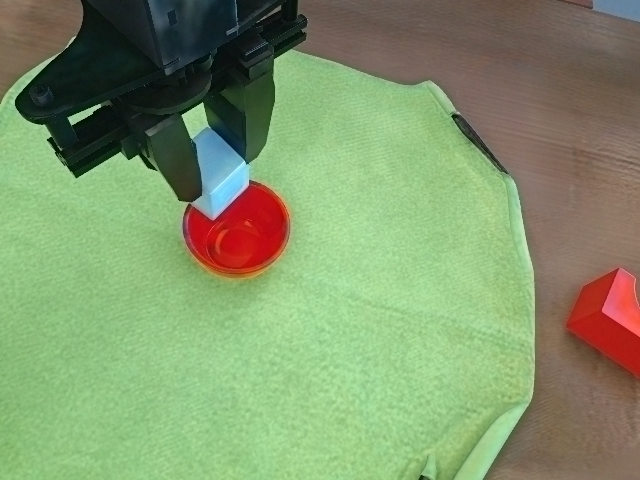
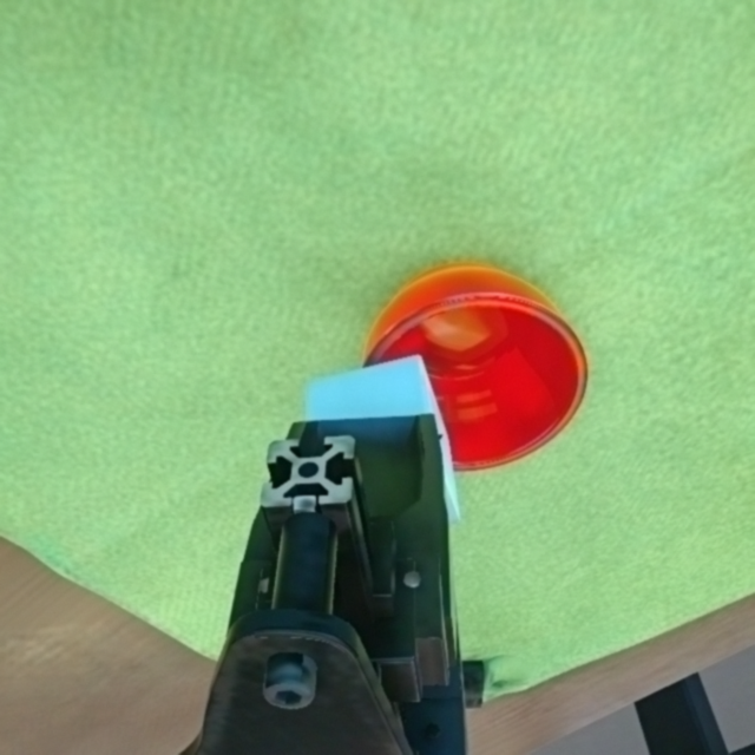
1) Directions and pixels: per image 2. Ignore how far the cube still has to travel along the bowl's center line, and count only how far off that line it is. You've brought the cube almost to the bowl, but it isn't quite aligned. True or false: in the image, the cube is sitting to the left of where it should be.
True
